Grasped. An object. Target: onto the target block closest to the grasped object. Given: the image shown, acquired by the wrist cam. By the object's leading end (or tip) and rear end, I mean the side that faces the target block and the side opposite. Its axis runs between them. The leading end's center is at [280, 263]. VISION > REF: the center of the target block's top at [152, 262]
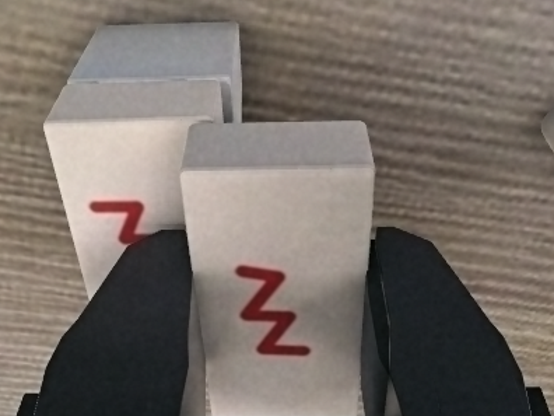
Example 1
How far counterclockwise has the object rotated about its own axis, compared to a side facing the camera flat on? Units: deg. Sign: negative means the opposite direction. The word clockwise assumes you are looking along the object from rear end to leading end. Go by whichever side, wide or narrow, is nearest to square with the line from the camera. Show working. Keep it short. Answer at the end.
Across its leading end, its midline runs from [203, 264] to [357, 261]
Square to the camera, that would run from [203, 263] to [357, 262]
So it's rolled about 1° counterclockwise
So: +1

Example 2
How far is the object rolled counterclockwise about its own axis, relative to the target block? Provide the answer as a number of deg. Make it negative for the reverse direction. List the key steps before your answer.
Across its leading end, its midline runs from [203, 264] to [357, 261]
Matched to the target block, that would run from [203, 264] to [357, 261]
So it's rolled about 0°
So: 0

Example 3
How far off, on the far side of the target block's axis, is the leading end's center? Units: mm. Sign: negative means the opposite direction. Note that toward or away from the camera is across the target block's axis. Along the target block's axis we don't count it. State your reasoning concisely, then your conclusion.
Leading end at [280, 263], target block at [152, 262]
Gap along the axis ≈ 0.7 mm
Pushed straight on, it lands at [280, 261]
Its miss has a component of 15.3 px toward the camera
Scale that way ≈ 4.05 px/mm
Offset = 15.3 / 4.05 = 3.8 mm
So: -3.8
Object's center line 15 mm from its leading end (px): [280, 317]
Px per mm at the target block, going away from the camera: 4.0
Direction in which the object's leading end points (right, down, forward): [0.02, -0.62, 0.78]
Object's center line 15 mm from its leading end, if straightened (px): [280, 318]
